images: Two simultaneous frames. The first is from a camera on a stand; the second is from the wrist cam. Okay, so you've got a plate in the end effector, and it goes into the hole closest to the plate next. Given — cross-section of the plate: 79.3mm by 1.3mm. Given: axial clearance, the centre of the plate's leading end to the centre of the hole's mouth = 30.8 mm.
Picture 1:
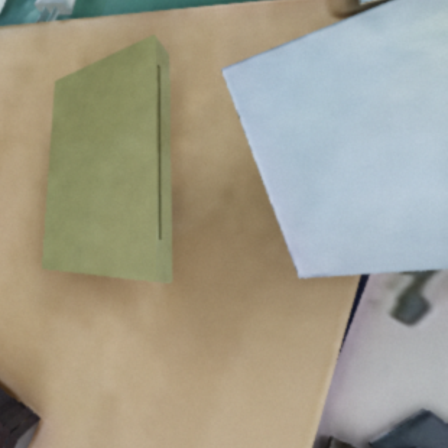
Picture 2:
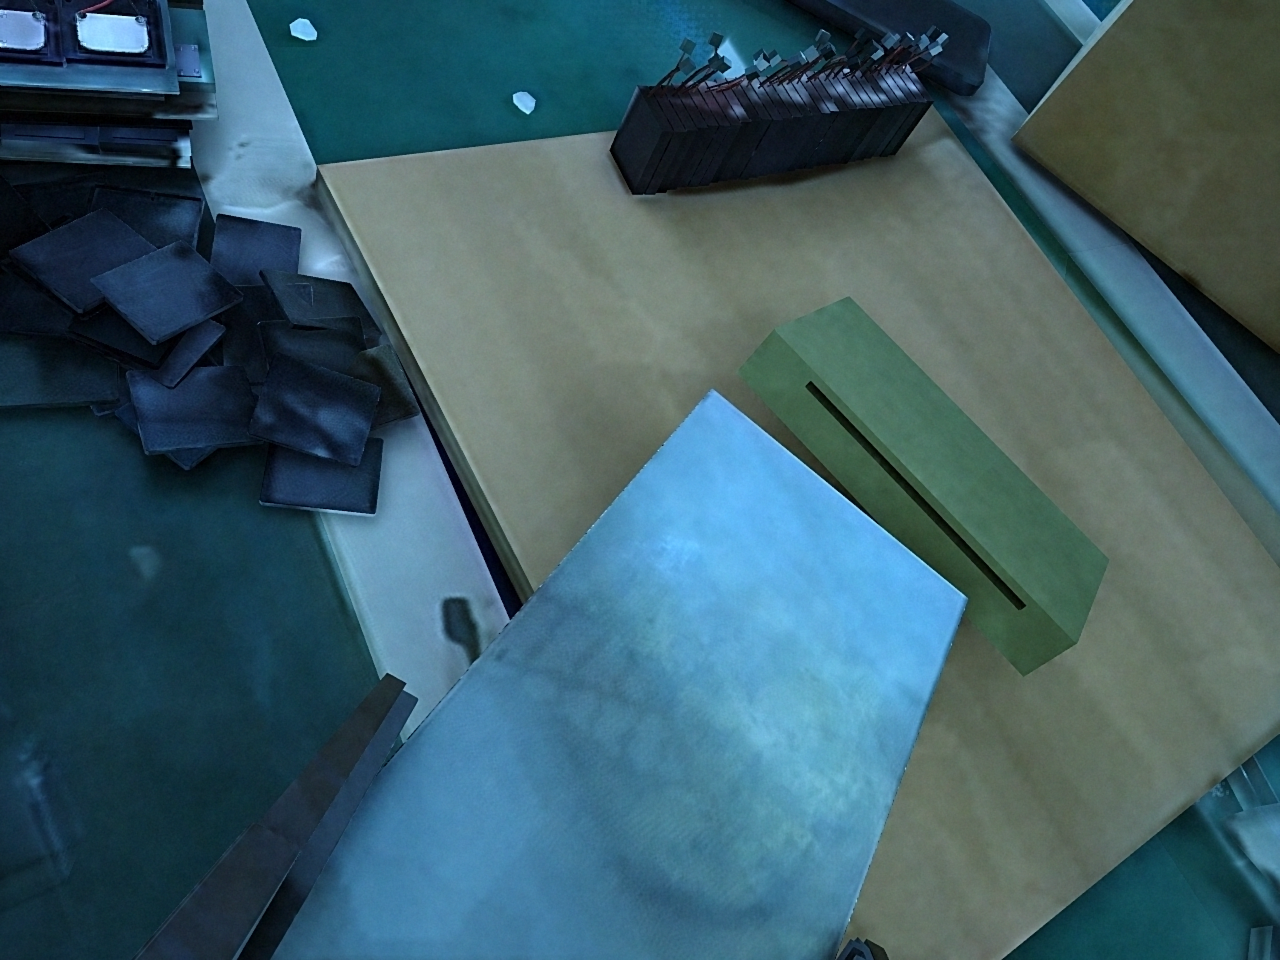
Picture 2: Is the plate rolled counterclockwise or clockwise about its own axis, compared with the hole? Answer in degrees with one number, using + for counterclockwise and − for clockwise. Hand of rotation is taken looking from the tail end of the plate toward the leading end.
1
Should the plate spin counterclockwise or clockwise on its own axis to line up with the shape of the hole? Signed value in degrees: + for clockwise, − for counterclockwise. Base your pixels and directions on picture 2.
1
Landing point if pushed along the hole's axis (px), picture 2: (881,456)
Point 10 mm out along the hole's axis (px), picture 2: (900,505)
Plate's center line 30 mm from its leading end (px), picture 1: (390,128)
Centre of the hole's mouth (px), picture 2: (912,493)
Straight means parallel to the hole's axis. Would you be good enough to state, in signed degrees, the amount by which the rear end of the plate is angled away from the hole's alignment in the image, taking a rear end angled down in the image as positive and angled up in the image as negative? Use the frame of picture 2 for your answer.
+15°
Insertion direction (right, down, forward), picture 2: [0.53, -0.31, 0.79]
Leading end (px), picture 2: (838,494)
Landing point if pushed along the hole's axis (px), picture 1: (159,174)
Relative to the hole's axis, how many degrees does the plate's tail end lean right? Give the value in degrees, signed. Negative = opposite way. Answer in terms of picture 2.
3
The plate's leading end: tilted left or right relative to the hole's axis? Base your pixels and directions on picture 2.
Left
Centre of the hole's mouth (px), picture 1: (159,147)
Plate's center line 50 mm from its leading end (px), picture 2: (758,631)
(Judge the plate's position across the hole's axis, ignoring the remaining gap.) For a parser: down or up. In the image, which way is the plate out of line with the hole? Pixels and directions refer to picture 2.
up
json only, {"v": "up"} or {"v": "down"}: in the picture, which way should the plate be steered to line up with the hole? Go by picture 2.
{"v": "down"}
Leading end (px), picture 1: (255,161)
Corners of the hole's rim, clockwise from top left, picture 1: (157,64), (160,67), (161,240), (158,239)
